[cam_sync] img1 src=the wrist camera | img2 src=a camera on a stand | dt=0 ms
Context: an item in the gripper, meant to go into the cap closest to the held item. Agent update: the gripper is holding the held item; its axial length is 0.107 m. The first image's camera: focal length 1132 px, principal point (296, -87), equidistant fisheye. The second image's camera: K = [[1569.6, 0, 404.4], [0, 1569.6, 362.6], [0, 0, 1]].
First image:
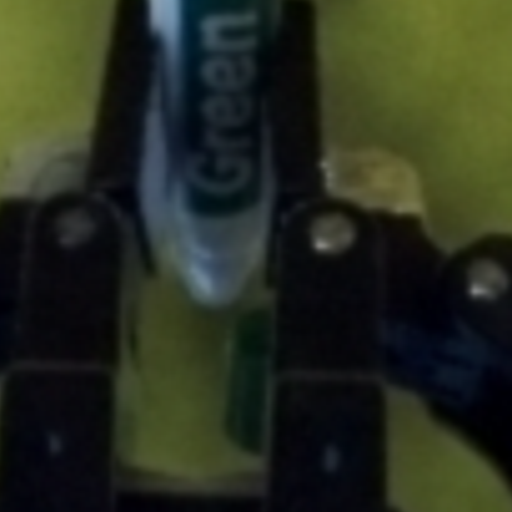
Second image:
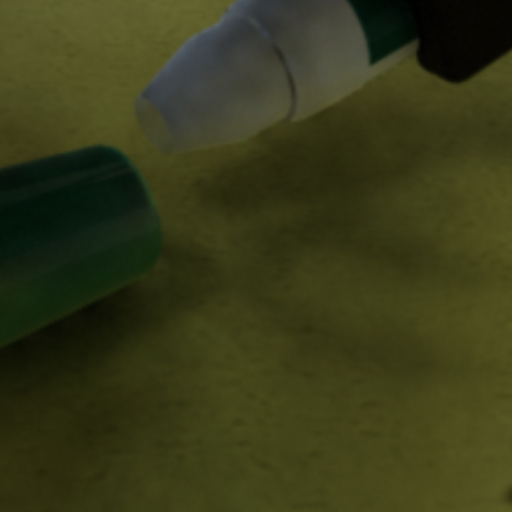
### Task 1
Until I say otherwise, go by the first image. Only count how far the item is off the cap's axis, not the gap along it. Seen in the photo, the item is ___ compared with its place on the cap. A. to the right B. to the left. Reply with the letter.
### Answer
B
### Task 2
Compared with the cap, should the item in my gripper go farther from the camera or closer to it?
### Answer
It should go farther from the camera.
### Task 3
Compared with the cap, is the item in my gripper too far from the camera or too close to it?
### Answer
It's too close to the camera.
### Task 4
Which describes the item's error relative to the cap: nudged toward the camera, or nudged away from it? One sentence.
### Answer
It's nudged toward the camera.
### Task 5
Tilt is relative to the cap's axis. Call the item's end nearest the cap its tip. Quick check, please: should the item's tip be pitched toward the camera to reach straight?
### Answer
Yes
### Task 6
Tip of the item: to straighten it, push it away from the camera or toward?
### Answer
Toward
